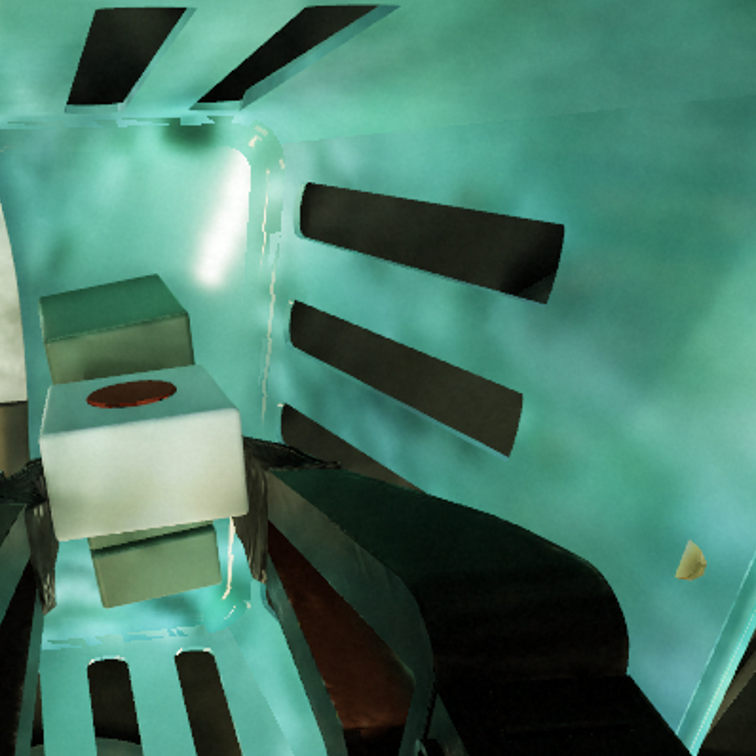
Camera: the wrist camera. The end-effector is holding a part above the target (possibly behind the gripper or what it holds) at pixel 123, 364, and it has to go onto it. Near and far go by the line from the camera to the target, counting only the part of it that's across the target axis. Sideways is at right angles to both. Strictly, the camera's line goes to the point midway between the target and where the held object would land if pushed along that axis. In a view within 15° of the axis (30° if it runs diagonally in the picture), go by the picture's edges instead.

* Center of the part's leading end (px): [131, 417]
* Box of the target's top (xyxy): [42, 310, 199, 415]
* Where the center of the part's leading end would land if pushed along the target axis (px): [120, 389]
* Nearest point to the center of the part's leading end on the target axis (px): [134, 390]
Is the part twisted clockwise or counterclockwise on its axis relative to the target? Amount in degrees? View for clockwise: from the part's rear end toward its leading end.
Clockwise, 3 degrees
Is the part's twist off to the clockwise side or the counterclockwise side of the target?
clockwise
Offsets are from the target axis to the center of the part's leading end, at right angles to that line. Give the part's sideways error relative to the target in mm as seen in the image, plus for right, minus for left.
-3 mm
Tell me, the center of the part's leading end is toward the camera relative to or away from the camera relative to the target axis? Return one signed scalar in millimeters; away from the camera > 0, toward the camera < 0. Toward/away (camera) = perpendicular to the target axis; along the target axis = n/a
+6
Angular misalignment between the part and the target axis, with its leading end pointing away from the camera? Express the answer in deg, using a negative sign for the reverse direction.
+11
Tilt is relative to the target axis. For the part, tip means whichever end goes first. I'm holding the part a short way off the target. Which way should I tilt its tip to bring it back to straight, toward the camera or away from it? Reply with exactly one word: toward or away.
toward
